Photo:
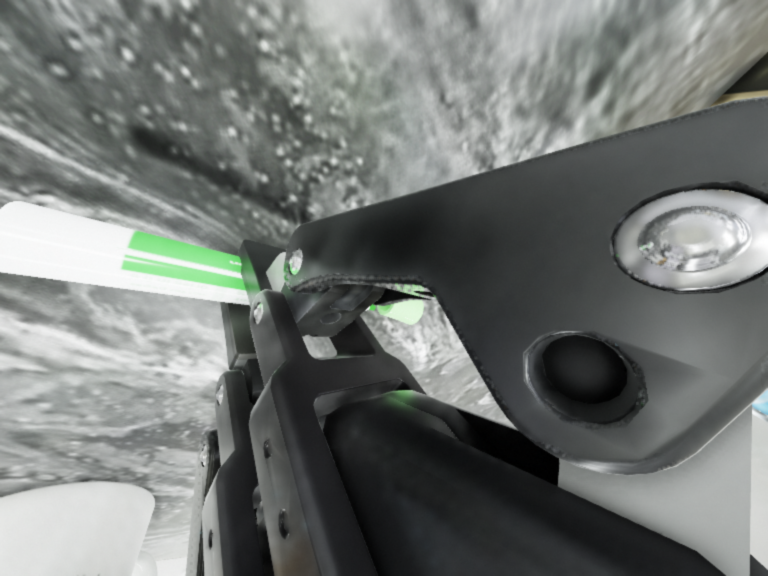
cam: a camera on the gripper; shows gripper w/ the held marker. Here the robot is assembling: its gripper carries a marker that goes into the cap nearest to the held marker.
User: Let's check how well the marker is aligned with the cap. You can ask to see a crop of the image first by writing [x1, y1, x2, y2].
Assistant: [340, 270, 440, 370]
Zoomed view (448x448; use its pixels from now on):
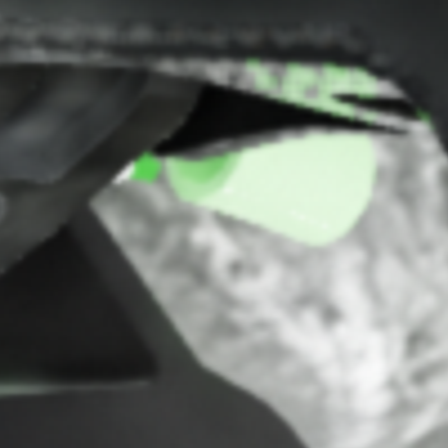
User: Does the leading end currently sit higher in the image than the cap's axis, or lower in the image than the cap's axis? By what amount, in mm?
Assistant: Lower, 5.8 mm
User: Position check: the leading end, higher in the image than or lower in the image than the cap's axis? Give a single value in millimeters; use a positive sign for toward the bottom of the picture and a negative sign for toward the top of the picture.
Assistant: 5.8
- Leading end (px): [152, 166]
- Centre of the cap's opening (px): [205, 137]
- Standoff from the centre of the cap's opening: 5.4 mm
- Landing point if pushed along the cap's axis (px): [185, 177]
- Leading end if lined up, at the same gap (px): [173, 125]
